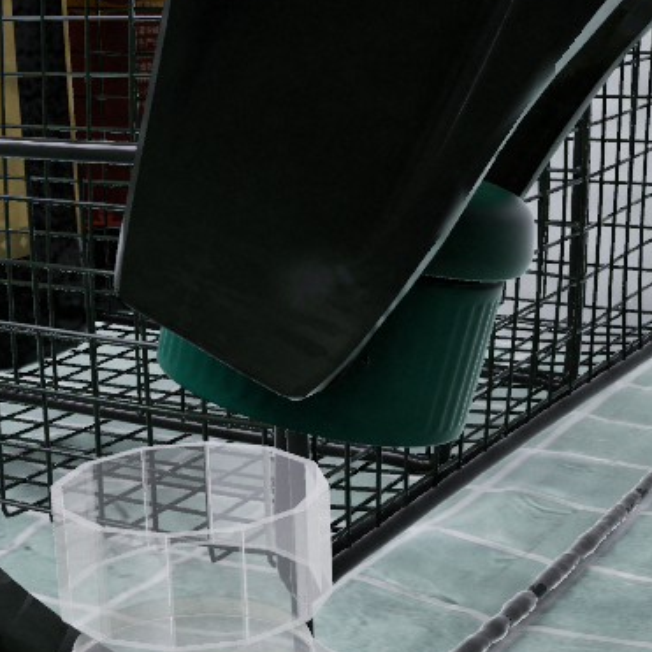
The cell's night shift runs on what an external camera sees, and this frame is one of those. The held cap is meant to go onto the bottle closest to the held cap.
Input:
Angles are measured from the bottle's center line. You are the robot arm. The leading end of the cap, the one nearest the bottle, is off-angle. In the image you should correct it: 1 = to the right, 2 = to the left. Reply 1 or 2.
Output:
1
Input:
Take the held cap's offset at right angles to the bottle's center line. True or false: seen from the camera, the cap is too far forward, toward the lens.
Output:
True
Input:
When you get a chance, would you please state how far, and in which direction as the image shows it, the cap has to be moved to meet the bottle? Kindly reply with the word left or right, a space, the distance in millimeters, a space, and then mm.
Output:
left 14 mm
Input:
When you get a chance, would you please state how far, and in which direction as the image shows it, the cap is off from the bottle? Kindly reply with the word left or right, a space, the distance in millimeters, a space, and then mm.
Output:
right 14 mm
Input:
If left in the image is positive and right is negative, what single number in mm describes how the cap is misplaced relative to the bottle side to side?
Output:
-14 mm
